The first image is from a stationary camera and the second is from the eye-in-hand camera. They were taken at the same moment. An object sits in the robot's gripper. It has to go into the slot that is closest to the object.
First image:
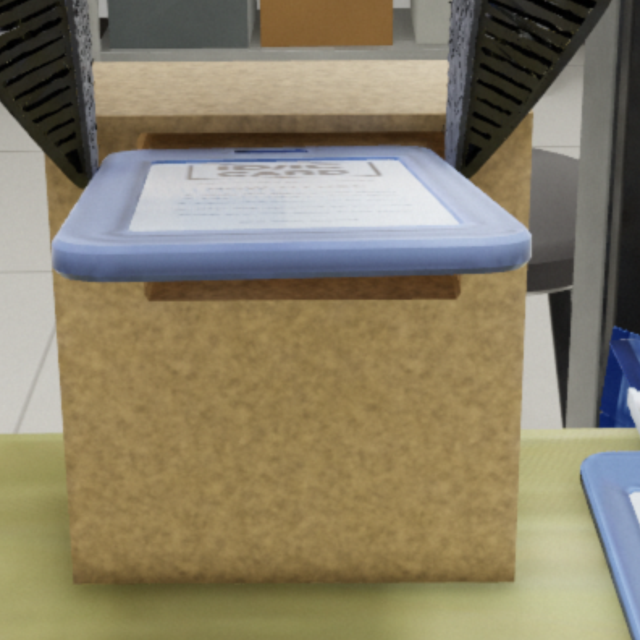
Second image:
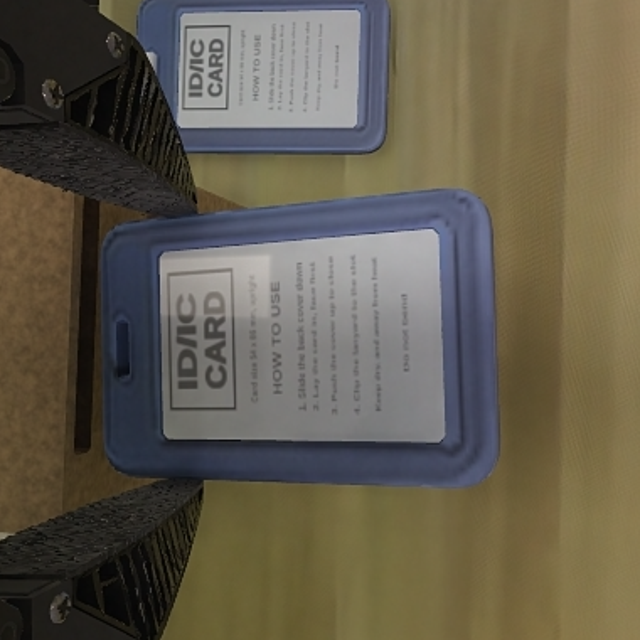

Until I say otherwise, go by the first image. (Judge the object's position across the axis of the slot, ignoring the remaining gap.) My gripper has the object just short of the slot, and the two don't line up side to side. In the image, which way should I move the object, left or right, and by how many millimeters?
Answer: Right, 6.7 mm
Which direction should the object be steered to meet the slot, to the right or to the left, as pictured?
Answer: It should be steered to the right.
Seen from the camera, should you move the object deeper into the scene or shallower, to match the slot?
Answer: Shallower
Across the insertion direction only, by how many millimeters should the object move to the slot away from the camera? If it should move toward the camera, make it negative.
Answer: -0.7 mm
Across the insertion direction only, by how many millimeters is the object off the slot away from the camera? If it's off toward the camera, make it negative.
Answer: +0.7 mm
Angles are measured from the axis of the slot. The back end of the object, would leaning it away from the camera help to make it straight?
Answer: Yes
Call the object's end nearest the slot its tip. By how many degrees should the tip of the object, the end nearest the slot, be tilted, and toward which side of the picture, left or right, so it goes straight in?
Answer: 3° to the right
